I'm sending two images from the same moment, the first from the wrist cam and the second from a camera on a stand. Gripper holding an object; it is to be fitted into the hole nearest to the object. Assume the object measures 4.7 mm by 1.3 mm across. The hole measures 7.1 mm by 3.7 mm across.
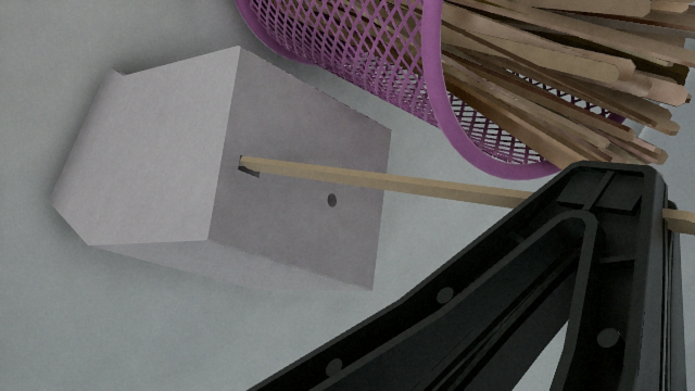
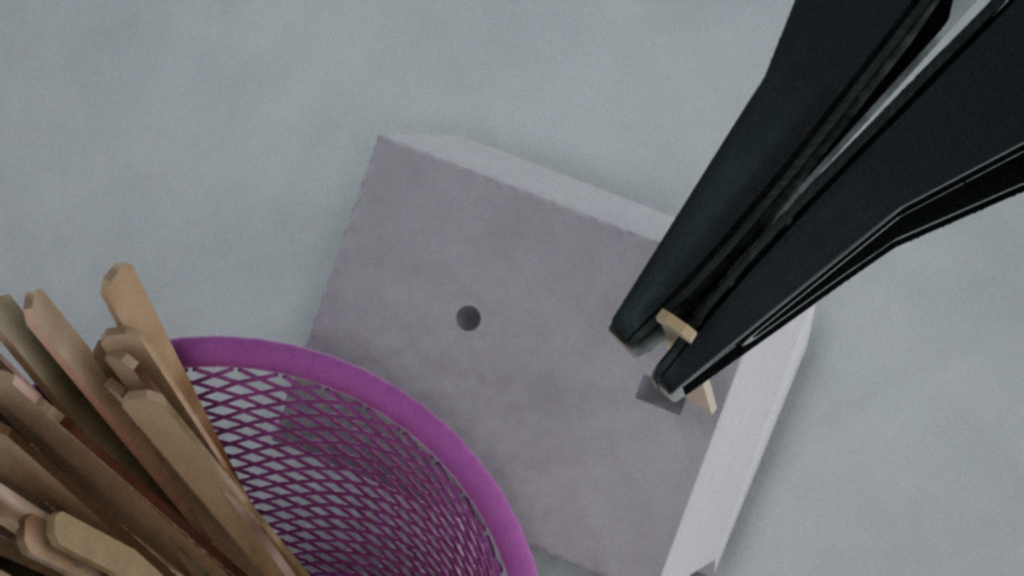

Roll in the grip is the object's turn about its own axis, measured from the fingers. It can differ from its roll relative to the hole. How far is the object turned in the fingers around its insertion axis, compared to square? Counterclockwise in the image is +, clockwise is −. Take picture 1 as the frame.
9°

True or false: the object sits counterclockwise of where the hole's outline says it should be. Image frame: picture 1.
False.

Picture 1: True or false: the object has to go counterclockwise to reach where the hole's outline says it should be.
True.

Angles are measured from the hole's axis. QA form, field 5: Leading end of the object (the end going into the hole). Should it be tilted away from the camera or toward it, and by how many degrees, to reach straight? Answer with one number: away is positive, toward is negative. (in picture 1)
-10°

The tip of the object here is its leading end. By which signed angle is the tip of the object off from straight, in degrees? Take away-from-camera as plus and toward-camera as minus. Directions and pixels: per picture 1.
+10°

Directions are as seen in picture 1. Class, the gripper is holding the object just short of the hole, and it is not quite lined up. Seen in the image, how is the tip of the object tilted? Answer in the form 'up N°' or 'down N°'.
up 9°

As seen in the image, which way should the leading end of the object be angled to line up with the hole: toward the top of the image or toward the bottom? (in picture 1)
bottom

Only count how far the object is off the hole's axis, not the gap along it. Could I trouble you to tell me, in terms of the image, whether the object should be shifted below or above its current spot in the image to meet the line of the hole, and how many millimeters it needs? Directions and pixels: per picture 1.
Below, 1 mm

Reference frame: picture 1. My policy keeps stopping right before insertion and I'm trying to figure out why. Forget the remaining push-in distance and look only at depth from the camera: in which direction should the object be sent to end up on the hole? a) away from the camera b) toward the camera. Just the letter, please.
a
